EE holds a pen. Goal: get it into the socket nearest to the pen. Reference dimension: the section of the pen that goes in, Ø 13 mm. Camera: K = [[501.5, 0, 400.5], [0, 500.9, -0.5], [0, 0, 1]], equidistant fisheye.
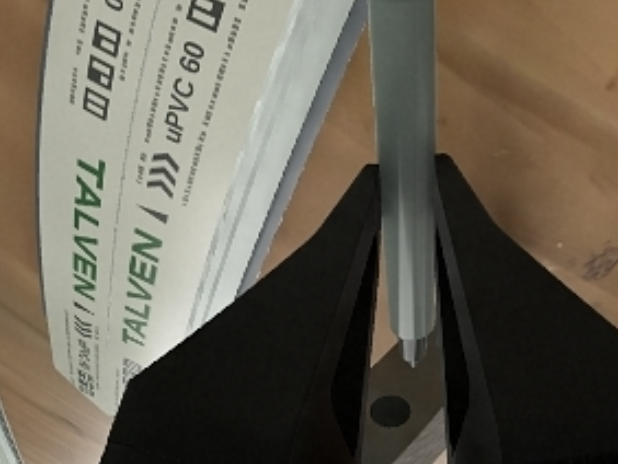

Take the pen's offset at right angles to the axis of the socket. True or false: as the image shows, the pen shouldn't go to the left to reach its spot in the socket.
False
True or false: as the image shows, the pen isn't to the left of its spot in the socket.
True
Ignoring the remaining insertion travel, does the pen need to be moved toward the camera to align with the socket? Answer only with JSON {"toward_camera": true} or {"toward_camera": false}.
{"toward_camera": true}
